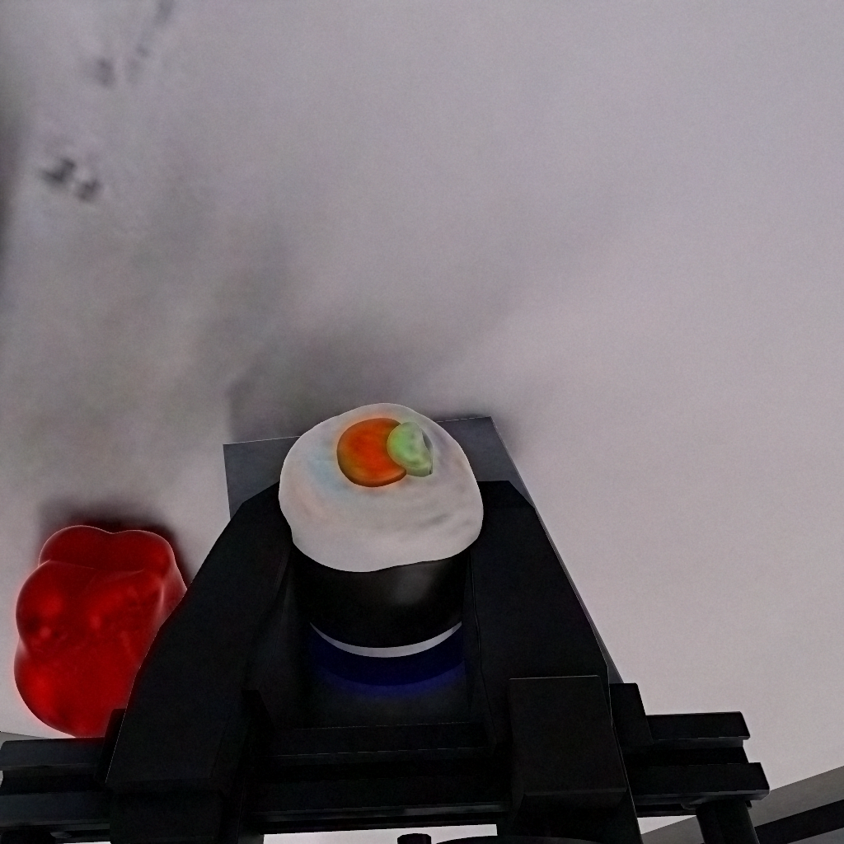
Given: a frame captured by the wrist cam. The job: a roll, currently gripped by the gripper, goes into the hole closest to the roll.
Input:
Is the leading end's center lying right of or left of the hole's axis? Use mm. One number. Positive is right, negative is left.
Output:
-0.5

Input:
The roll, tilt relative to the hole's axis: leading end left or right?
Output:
right

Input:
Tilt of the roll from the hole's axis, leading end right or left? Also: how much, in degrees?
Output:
8° right

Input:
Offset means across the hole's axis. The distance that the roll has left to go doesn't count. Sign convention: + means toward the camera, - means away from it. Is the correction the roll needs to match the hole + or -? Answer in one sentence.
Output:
The correction is +.

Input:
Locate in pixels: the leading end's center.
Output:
[387, 583]

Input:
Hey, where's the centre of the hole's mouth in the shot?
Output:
[387, 599]

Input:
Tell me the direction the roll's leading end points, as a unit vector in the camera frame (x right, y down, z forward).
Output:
[-0.01, 0.74, 0.67]

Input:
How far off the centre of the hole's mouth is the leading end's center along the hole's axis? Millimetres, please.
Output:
2.5 mm

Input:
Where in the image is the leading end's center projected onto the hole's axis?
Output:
[388, 592]

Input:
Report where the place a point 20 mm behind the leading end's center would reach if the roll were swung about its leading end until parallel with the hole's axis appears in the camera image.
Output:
[399, 522]

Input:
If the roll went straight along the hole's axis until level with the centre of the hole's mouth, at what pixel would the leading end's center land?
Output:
[386, 590]

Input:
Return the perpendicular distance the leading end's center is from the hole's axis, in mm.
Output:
2.0
